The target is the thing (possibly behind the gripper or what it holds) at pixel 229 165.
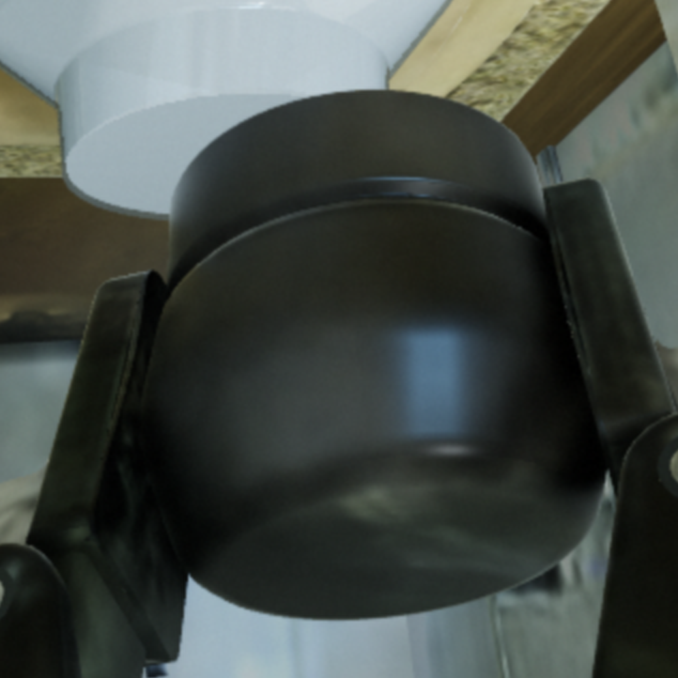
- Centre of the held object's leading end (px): (356,207)
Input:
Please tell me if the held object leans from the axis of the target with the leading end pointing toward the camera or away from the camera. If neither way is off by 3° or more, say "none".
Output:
Away
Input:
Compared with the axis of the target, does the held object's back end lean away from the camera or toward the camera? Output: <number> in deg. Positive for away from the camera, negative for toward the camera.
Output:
-15
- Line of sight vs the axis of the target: 68°
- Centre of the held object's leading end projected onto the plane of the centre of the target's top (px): (349,157)
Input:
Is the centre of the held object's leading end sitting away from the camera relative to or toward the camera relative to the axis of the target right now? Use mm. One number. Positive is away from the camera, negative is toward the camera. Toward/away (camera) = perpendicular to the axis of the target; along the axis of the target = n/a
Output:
1.9
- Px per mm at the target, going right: 7.8
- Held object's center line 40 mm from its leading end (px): (393,524)
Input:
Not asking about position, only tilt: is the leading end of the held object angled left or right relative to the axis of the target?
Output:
Right
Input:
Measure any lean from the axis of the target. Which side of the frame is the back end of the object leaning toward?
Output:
Left
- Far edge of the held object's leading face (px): (358,303)
